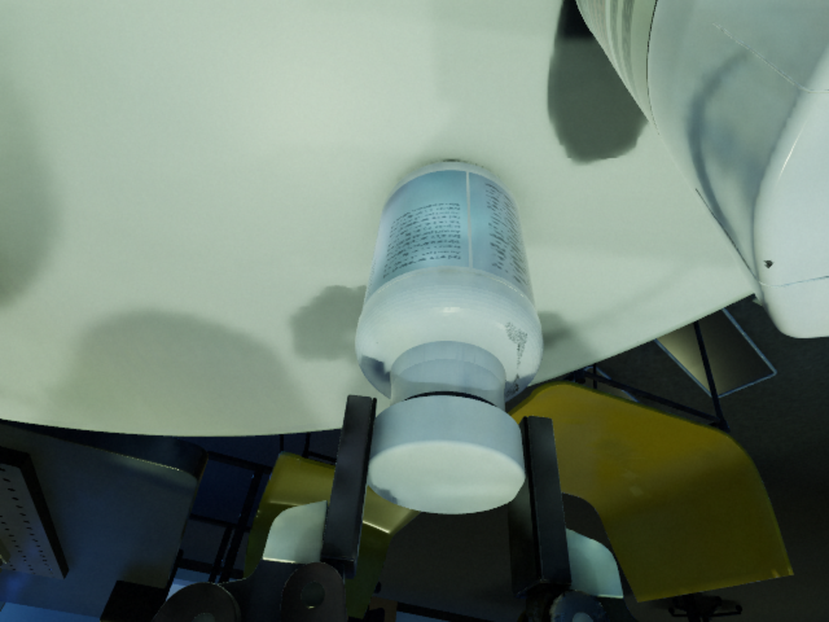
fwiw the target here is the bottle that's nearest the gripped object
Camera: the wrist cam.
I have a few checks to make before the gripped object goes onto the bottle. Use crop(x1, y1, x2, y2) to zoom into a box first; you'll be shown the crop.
crop(370, 280, 610, 520)
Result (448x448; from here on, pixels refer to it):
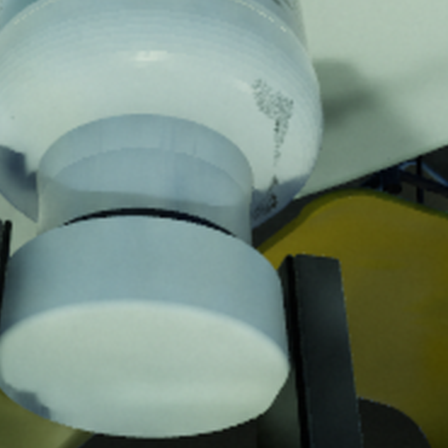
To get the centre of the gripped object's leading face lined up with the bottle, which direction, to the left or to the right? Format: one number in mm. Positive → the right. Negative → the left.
0
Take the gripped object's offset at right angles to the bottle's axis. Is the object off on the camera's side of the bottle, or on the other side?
the other side
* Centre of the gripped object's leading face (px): (139,296)
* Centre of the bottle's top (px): (142,271)
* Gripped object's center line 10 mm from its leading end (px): (138,364)
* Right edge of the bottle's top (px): (255,274)
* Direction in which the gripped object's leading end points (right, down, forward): [0.06, -0.71, 0.70]
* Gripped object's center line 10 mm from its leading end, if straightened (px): (138,364)
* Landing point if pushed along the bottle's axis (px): (139,279)
